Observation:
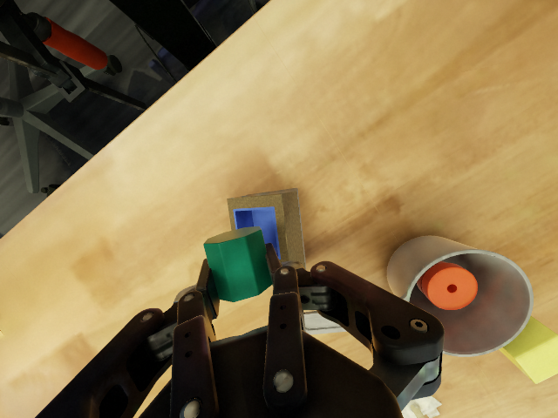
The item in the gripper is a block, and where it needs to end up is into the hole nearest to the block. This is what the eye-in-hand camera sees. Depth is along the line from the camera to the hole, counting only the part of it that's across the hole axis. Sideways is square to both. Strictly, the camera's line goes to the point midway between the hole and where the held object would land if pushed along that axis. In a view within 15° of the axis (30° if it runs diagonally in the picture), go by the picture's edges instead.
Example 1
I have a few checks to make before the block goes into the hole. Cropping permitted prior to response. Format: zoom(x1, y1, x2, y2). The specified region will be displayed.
zoom(170, 190, 340, 360)
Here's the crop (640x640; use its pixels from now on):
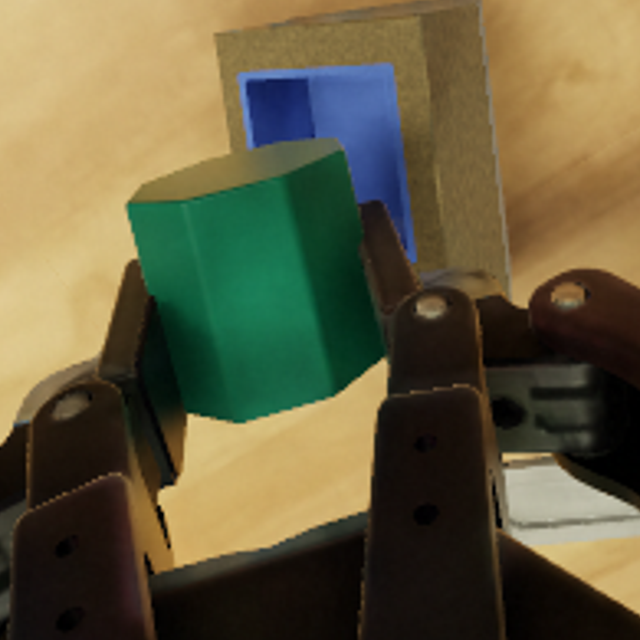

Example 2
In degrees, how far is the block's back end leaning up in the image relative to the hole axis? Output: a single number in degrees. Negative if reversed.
-1

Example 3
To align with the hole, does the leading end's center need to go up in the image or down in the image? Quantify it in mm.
13.1 mm up

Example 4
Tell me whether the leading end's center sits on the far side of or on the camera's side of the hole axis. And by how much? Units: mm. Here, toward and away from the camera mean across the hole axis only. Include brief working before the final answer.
Leading end at [330, 229], hole at [322, 163]
Gap along the axis ≈ 15.9 mm
Pushed straight in, it lands at [374, 206]
Its miss has a component of 30.0 px towards the camera
Scale that way ≈ 3.59 px/mm
Offset = 30.0 / 3.59 = 8.4 mm
Final answer: 8.4 mm to the camera's side

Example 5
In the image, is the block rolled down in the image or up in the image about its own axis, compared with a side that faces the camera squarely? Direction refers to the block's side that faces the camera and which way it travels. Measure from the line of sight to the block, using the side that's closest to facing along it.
Down

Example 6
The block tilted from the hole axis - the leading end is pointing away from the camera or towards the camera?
Towards

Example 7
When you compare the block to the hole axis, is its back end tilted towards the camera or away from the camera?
Away

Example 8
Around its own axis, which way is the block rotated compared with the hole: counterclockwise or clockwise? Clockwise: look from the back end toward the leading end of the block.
Counterclockwise
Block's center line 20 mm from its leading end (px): [257, 269]
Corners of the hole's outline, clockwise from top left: [244, 80], [385, 72], [408, 254], [267, 242]
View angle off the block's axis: 47 deg
